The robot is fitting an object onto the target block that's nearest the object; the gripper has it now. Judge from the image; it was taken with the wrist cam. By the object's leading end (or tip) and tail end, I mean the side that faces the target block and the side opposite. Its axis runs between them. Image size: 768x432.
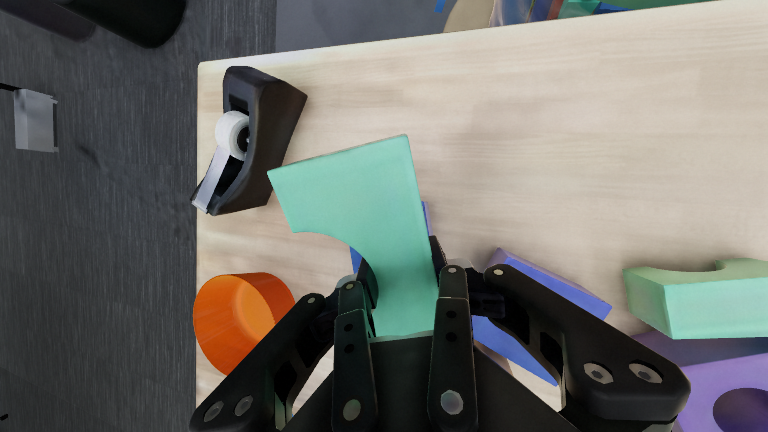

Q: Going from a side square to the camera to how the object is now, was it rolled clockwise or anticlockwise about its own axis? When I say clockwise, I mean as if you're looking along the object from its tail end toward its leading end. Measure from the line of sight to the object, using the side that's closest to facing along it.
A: Anticlockwise
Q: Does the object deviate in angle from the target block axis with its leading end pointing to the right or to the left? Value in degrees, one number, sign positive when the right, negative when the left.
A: -11
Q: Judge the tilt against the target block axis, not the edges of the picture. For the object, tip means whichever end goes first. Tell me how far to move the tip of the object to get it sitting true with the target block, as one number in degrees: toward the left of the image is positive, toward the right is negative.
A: -11°
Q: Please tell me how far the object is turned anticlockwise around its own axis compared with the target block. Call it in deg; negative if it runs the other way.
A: 1
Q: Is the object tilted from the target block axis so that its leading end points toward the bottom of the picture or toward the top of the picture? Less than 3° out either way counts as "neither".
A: Up
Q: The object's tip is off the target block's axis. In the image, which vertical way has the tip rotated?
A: Up
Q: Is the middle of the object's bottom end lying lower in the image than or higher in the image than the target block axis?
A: Higher
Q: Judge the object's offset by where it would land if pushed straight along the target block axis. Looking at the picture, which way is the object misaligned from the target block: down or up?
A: Up
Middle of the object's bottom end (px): (379, 248)
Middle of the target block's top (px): (388, 248)
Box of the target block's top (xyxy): [343, 200, 437, 291]
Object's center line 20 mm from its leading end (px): (376, 263)
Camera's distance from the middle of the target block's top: 20.5 cm
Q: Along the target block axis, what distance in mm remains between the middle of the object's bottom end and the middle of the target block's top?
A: Can't tell exactly from this far: roughly 21 to 42 mm. A closer look would settle it.
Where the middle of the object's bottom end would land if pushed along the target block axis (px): (390, 241)
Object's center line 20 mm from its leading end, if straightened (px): (370, 254)
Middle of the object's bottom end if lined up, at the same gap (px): (376, 257)
